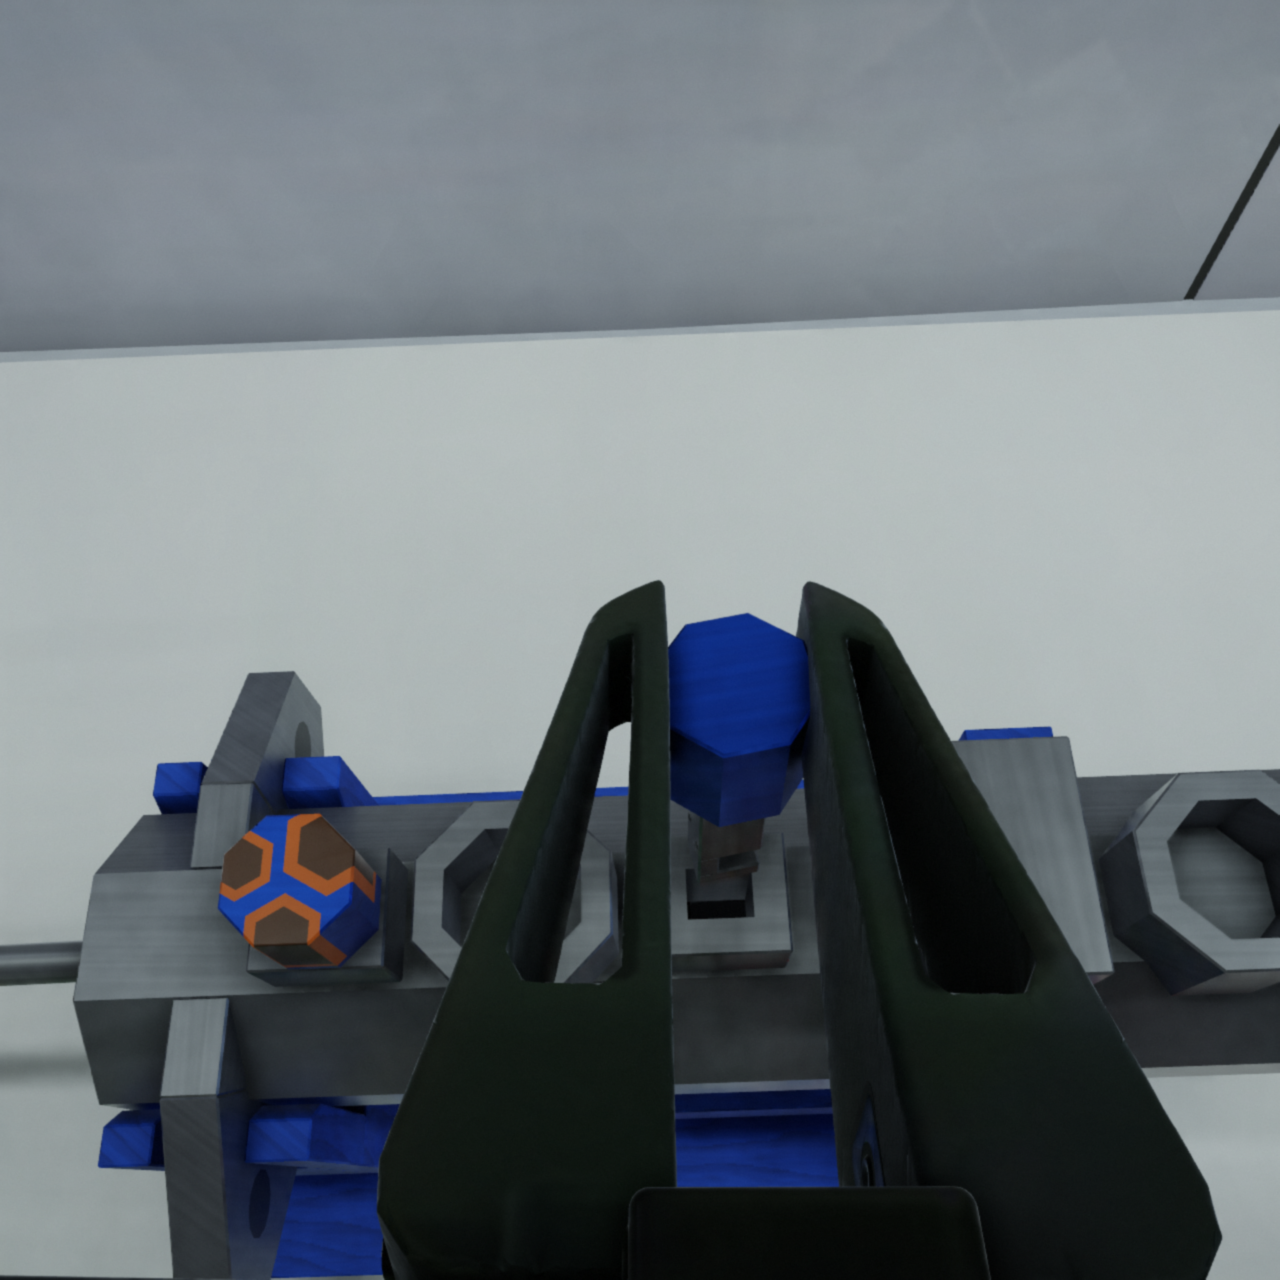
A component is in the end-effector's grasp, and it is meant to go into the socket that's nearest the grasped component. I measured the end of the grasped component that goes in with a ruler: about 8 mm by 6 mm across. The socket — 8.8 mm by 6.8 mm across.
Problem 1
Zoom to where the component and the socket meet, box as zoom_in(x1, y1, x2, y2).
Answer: zoom_in(620, 700, 860, 940)
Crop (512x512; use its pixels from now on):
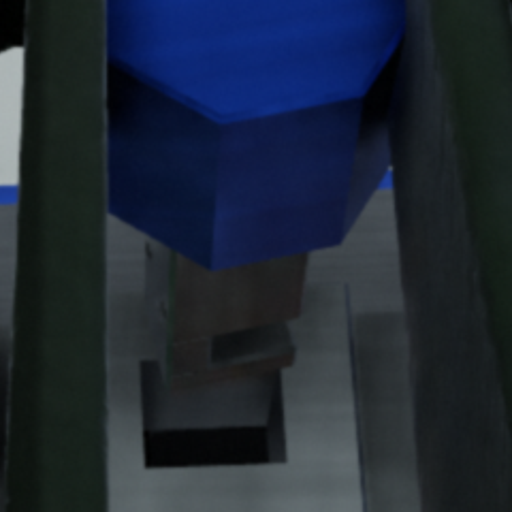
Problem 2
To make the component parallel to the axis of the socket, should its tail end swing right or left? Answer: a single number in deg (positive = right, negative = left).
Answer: -1
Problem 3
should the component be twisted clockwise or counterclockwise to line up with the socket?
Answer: clockwise
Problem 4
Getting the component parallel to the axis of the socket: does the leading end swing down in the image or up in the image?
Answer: Up
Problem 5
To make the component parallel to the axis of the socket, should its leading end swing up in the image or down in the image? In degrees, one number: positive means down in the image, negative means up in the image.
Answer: -9
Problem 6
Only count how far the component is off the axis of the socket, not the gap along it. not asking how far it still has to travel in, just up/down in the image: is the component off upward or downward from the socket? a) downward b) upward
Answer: b
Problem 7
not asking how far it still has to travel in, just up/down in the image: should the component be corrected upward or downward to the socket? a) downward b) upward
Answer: a
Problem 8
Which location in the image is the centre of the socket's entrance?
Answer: (212, 411)
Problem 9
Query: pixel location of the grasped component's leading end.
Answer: (219, 335)
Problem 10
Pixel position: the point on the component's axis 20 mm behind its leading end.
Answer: (231, 180)
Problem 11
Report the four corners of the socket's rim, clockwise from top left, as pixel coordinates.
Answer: (138, 359), (280, 354), (287, 463), (144, 469)
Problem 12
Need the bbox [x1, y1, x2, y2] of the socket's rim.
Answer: [138, 354, 287, 469]
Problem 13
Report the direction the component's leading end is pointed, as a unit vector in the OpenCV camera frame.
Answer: [0.03, 0.56, 0.83]
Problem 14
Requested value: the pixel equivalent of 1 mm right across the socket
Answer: 16.3
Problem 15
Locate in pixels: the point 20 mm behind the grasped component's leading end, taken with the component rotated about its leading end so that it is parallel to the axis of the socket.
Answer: (229, 237)
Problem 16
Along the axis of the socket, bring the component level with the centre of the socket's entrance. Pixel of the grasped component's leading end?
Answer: (217, 359)
